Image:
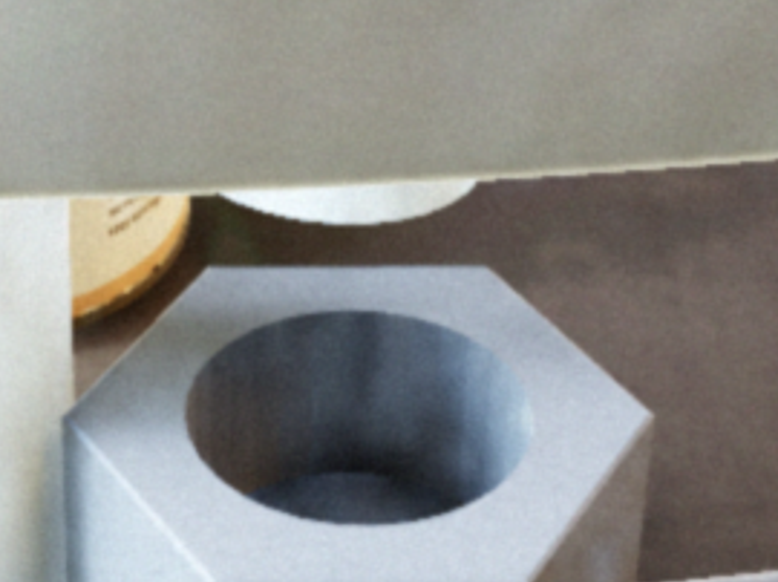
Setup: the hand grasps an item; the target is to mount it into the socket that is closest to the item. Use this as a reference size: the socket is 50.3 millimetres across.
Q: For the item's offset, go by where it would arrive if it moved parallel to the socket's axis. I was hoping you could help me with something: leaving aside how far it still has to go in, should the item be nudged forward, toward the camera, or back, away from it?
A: forward
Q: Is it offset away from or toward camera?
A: Away
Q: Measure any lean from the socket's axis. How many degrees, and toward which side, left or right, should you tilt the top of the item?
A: 6 degrees, left
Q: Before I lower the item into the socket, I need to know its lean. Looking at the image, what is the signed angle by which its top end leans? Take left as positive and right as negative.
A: -6°
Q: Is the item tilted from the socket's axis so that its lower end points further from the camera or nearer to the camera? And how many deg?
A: Nearer, 3°
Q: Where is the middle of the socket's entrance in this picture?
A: [358, 413]
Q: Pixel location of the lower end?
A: [320, 132]
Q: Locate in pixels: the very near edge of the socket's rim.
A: [356, 526]
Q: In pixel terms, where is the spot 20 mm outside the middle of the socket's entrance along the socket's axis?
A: [363, 301]
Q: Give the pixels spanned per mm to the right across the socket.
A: 6.9
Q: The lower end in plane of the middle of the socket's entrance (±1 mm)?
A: No
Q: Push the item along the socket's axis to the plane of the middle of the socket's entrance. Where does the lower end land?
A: [314, 308]
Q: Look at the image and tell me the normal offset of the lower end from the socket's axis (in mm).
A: 26.4 mm
